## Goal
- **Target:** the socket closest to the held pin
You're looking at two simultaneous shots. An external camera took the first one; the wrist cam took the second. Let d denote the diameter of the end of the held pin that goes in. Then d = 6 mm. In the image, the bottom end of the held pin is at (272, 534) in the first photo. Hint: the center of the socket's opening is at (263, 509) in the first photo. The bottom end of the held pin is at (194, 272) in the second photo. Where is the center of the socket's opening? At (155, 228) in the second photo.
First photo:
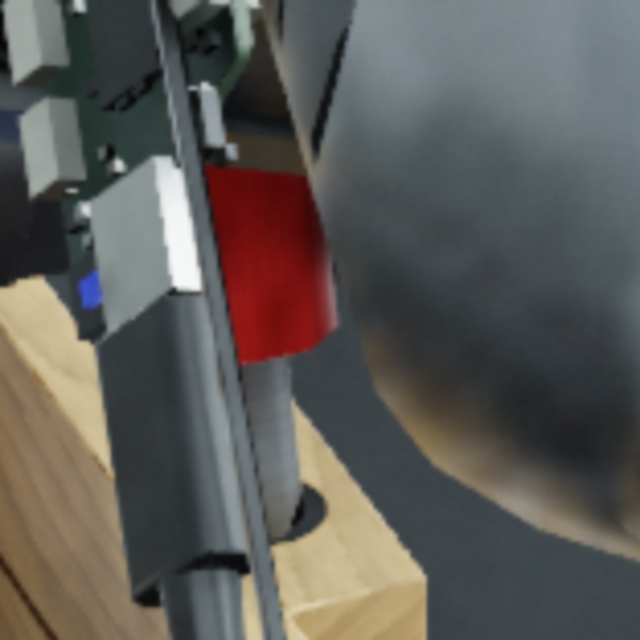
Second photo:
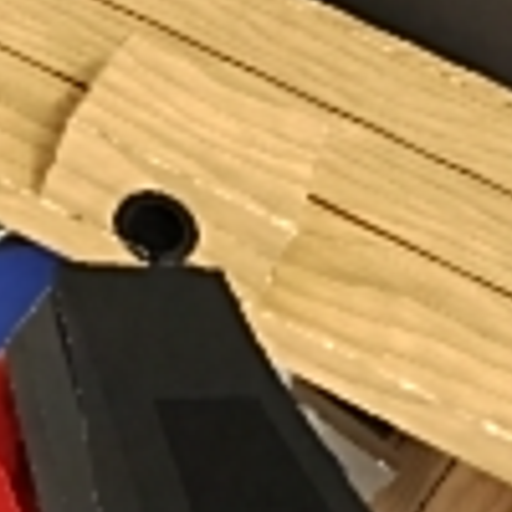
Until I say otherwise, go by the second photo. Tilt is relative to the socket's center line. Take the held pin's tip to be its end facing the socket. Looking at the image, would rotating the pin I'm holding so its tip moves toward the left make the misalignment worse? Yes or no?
No
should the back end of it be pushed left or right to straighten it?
right
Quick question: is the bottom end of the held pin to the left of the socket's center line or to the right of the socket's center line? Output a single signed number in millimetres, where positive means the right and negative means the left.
6.3
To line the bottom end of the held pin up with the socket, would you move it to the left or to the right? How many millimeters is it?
Left, 6.3 mm
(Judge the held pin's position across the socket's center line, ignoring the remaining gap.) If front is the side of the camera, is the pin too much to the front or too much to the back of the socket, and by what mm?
Too much to the back, 2.0 mm.
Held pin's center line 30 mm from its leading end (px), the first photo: (235, 203)
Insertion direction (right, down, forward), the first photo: [0.03, 0.80, 0.59]
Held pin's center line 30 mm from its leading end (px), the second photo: (54, 404)
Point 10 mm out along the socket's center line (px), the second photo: (132, 277)
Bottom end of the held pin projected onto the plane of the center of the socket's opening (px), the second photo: (197, 263)
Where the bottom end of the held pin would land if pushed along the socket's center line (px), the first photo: (272, 552)
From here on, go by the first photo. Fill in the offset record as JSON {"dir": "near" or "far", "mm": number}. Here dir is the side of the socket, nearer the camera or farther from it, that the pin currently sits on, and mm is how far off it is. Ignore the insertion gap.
{"dir": "near", "mm": 6.6}
